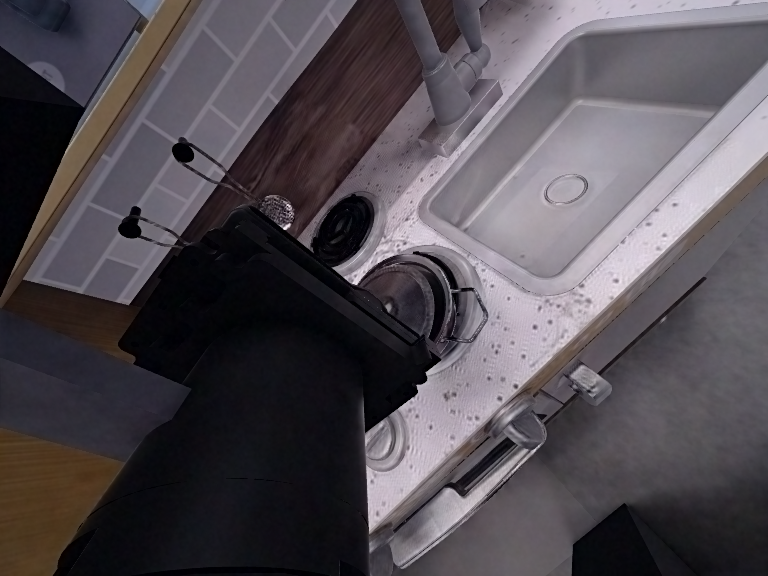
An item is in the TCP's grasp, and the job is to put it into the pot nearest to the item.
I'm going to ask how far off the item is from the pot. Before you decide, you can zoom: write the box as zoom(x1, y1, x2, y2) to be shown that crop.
zoom(280, 190, 500, 410)
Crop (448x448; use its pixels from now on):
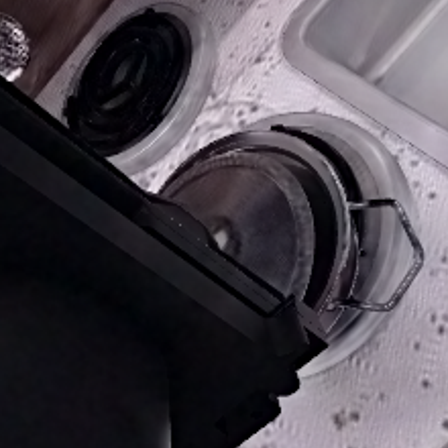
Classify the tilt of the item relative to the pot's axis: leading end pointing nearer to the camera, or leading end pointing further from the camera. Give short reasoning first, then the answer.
If it were straight, the item would be seen about 39° from end-on
It's seen about 44° from end-on
Its rear end leans 44 - 39 = 5° further from the camera, so its leading end points nearer to the camera
Answer: nearer
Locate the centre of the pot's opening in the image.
(226, 242)
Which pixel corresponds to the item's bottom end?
(207, 260)
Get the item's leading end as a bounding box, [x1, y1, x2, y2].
[123, 152, 314, 386]
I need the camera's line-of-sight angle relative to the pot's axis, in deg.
38 deg
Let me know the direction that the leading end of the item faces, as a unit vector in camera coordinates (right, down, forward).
[0.62, 0.38, 0.69]
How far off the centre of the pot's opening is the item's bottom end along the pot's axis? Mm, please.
6.4 mm
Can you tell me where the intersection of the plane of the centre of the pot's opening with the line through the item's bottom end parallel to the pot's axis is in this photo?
(216, 264)
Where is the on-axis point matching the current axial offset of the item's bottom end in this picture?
(218, 237)
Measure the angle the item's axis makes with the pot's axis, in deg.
5 deg
